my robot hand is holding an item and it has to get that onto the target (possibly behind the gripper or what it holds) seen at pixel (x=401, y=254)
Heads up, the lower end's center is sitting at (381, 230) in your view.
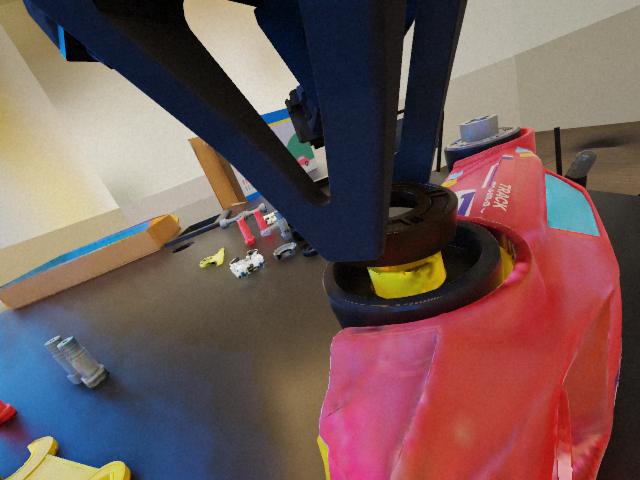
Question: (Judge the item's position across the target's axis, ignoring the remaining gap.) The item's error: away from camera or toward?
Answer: Away from the camera.

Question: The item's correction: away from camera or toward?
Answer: Toward the camera.

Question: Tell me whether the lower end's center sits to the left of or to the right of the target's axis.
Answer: left

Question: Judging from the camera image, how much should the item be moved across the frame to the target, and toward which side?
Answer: 3.5 mm toward the right

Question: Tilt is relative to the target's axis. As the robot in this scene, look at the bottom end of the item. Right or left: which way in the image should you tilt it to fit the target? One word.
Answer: right

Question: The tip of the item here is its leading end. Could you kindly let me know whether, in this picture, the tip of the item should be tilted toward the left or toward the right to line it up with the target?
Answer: The tip should be tilted toward the right.

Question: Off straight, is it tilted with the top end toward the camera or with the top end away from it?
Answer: Top toward

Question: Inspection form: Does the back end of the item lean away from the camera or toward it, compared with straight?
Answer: The back end leans 3° toward the camera.

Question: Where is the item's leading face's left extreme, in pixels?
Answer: (315, 239)

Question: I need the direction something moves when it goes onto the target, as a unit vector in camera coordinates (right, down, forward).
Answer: [0.34, 0.88, 0.34]

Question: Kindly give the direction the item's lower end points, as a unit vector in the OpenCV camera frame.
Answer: [0.19, 0.88, 0.43]

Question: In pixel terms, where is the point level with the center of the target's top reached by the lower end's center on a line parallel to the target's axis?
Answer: (387, 251)
